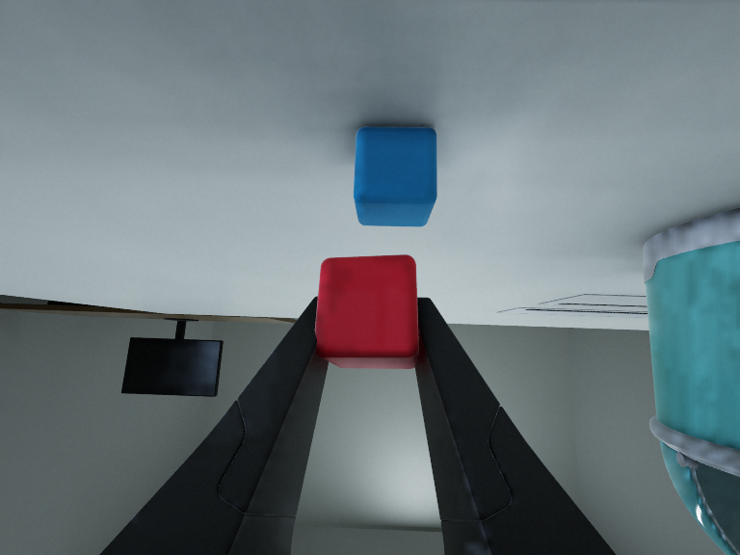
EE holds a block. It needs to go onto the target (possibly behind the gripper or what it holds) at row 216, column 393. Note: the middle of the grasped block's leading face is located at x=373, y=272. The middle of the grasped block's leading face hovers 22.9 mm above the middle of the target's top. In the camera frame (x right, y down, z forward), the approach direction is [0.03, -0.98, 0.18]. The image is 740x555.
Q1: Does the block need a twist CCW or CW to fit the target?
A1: It needs a 7° twist CW.
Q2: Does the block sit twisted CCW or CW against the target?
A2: It sits twisted 7° CCW.
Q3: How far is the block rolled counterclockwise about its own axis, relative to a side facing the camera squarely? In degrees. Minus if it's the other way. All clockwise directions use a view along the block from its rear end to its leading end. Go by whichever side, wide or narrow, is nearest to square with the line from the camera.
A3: 8
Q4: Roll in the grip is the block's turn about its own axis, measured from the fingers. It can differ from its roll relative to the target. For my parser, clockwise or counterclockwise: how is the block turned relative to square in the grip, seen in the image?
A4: counterclockwise
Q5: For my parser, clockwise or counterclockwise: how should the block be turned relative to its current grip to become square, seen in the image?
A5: clockwise
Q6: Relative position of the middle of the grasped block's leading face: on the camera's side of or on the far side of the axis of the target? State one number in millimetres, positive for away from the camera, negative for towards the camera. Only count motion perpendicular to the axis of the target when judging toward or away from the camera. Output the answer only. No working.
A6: -13.7
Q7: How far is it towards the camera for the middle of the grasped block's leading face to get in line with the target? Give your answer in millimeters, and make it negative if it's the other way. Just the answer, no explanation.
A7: -13.7
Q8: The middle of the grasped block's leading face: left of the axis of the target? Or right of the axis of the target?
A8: left
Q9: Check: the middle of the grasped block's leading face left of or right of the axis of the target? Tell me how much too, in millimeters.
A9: 6.0 mm left
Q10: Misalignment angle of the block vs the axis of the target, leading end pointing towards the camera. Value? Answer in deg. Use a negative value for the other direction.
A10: -12
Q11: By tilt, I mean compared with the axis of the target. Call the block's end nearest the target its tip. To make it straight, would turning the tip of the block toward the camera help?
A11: Yes
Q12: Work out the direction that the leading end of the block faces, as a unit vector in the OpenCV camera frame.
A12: [0.03, -0.93, 0.38]
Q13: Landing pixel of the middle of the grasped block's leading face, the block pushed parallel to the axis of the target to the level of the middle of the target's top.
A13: x=375, y=199
